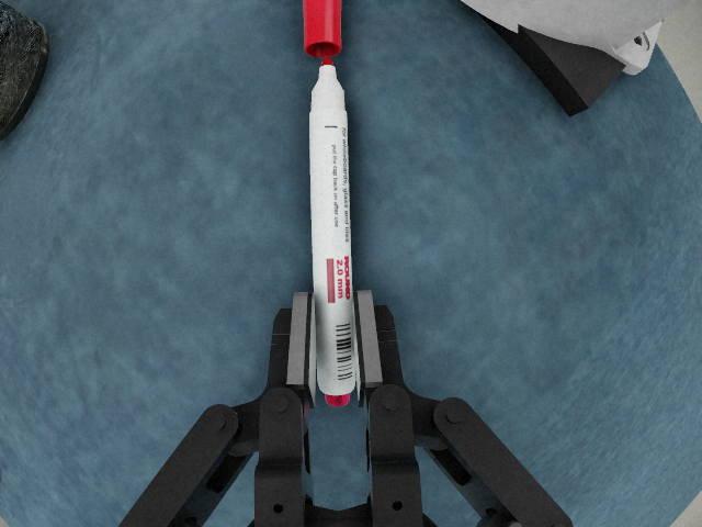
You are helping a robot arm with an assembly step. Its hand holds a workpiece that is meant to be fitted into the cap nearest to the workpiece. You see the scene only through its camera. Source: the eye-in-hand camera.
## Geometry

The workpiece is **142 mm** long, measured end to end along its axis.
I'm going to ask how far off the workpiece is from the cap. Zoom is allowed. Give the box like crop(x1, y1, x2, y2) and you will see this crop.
crop(290, 0, 410, 120)
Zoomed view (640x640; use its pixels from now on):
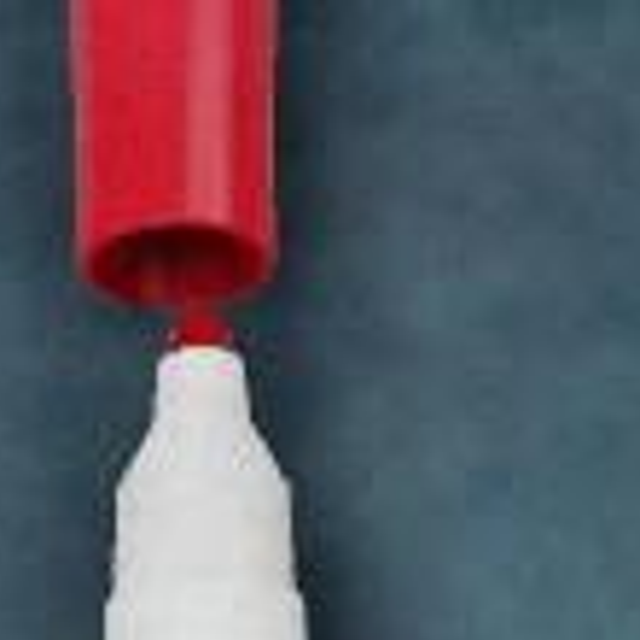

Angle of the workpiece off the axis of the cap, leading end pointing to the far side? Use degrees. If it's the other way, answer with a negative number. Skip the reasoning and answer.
1

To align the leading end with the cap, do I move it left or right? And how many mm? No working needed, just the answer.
Left, 2 mm

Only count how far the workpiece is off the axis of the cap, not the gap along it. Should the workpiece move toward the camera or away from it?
away

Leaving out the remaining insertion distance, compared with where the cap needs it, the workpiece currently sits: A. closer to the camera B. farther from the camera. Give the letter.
A

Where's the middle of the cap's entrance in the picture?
[176, 266]

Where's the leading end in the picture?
[200, 300]

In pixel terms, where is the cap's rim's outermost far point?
[178, 304]

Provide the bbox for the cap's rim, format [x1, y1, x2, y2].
[91, 225, 262, 304]

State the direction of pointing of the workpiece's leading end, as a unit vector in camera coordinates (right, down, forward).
[-0.03, -1.00, -0.08]

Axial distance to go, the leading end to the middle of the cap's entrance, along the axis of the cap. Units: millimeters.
4 mm

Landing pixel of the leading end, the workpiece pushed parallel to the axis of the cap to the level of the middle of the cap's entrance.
[199, 257]

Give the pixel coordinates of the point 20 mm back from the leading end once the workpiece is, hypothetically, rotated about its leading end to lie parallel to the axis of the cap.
[206, 533]

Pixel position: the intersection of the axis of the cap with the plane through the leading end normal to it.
[177, 309]
